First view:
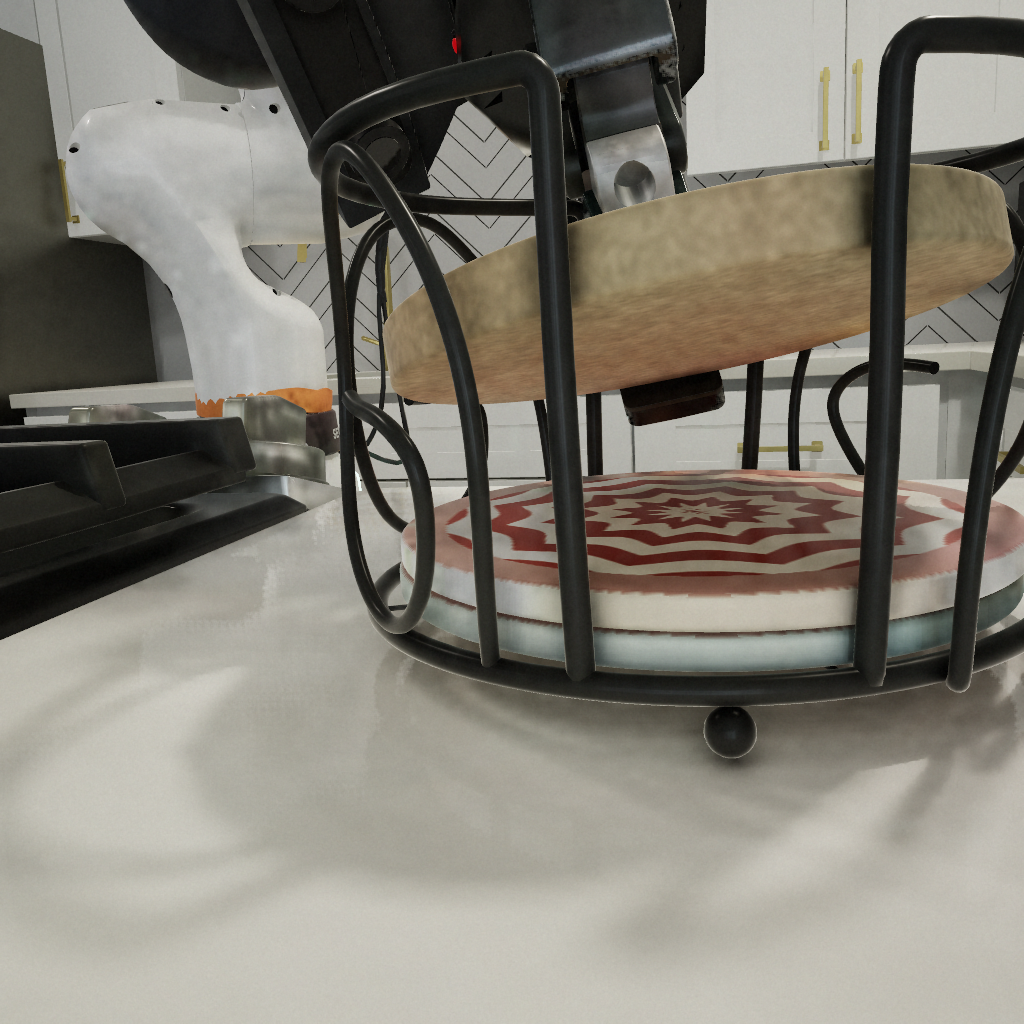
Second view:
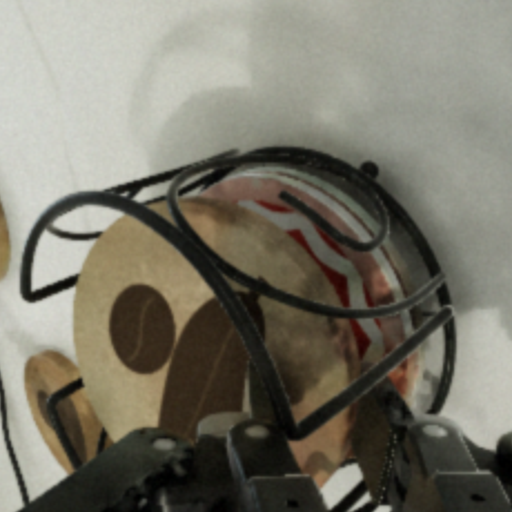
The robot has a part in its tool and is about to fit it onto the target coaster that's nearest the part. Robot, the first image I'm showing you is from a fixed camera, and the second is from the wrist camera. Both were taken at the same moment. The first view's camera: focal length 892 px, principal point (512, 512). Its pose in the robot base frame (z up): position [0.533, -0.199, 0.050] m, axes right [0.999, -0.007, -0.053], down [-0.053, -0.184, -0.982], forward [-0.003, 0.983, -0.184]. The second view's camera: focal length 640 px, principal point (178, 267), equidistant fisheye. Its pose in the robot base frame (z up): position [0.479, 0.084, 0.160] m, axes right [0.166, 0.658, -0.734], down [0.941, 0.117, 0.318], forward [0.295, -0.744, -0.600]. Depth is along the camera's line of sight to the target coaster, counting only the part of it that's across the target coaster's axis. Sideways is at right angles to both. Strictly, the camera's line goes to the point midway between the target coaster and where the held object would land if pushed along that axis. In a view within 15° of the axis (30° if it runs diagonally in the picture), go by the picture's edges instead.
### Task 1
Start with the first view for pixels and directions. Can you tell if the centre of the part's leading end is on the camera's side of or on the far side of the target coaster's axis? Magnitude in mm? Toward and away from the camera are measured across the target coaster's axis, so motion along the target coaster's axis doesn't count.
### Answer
Camera's side, 0.3 mm
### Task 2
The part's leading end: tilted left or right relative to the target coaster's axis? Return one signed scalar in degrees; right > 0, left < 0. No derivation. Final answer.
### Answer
9
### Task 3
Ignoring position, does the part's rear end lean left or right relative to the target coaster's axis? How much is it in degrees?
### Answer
Left, 9 degrees
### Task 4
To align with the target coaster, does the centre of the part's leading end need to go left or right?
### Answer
Right
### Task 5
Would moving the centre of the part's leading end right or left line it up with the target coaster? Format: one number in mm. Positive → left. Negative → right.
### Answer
-1.1
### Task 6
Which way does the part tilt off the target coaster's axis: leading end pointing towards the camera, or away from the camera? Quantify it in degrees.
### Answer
Towards, 9 degrees
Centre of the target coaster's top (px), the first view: (695, 511)
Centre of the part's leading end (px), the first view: (685, 343)
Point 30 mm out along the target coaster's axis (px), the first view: (692, 335)
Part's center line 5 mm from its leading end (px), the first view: (680, 314)
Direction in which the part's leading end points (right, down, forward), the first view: [0.17, 0.98, 0.00]
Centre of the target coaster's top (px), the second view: (271, 328)
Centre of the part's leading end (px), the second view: (209, 361)
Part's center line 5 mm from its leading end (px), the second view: (199, 367)
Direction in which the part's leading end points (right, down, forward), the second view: [0.62, -0.22, 0.76]
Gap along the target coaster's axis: 28.7 mm
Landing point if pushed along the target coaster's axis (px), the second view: (271, 325)
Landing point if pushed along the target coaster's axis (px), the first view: (688, 511)
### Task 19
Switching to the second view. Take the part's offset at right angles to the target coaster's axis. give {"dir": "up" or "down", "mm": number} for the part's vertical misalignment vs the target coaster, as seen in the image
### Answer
{"dir": "up", "mm": 1.0}
